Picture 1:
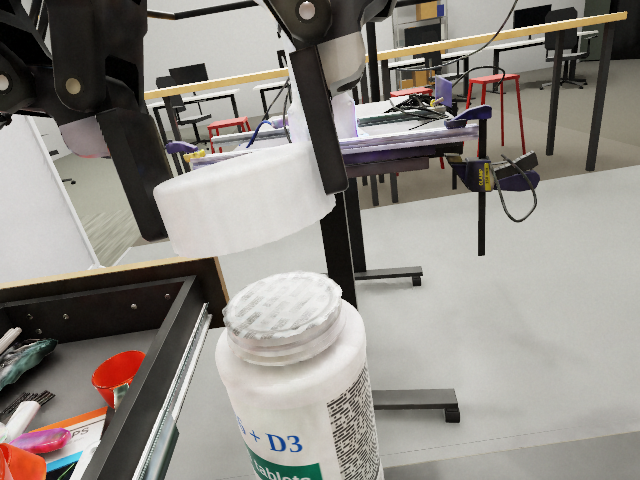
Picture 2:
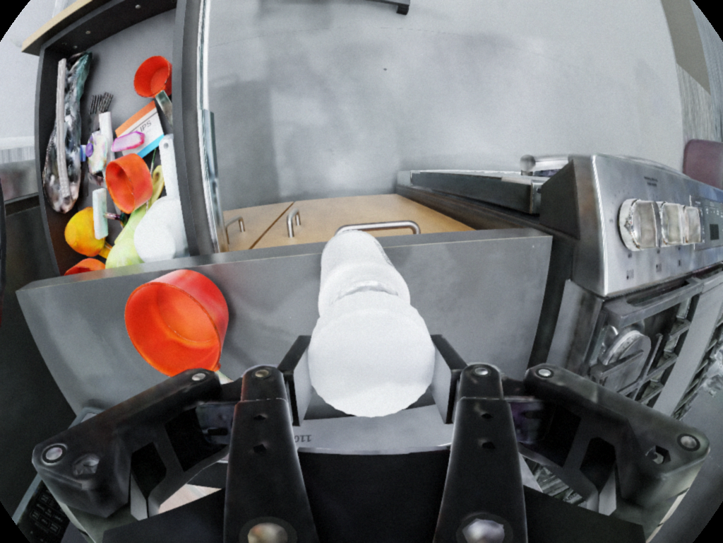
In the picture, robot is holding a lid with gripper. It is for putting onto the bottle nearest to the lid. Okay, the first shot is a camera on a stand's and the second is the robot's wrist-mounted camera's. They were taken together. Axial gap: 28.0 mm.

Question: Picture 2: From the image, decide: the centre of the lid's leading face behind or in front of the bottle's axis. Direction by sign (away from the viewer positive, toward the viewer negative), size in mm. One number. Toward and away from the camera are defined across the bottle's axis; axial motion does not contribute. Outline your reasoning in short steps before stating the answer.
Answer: Picture 2: leading end at (370, 346), bottle at (368, 318)
Picture 1: leading end at (256, 222), bottle at (281, 299)
Let g be the gap along the axis, d the offset away from picture 2's camera, and s the offset to the right in picture 2
s ≈ -2.3 mm
In picture 2 it looks 12.2 mm out along the axis: 0.5 g + 0.87 d + 0.01 s = 12.2
In picture 1 it looks 24.9 mm out along the axis: 0.85 g - 0.53 d = 24.9
Solving: g = 28.0 mm, d = -2.1 mm
So: -2.1

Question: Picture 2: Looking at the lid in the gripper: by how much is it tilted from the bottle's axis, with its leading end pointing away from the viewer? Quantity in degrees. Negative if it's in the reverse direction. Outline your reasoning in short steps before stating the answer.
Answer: Leading end at (370, 346)
10 mm back along its center line: (371, 358)
If it were straight, that would be at (373, 359)
The difference has a component of 2.4 px toward the viewer
At about 1.92 px/mm, that's 2.4 / 1.92 = 1.2 mm
Its rear end leans asin(1.2 / 10) = 7° that way, so its leading end points away from the viewer
So: 7
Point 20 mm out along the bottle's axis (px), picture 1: (269, 246)
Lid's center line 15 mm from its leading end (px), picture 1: (241, 176)
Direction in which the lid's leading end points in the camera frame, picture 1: [0.25, 0.92, 0.31]
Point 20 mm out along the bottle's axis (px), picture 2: (373, 339)
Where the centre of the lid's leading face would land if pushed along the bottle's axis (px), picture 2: (363, 315)
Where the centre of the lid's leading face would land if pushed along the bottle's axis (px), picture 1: (274, 297)

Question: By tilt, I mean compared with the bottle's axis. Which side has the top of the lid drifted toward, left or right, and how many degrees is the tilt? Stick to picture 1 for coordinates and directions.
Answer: Left, 5°

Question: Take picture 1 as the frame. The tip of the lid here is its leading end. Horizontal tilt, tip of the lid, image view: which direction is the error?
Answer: Right
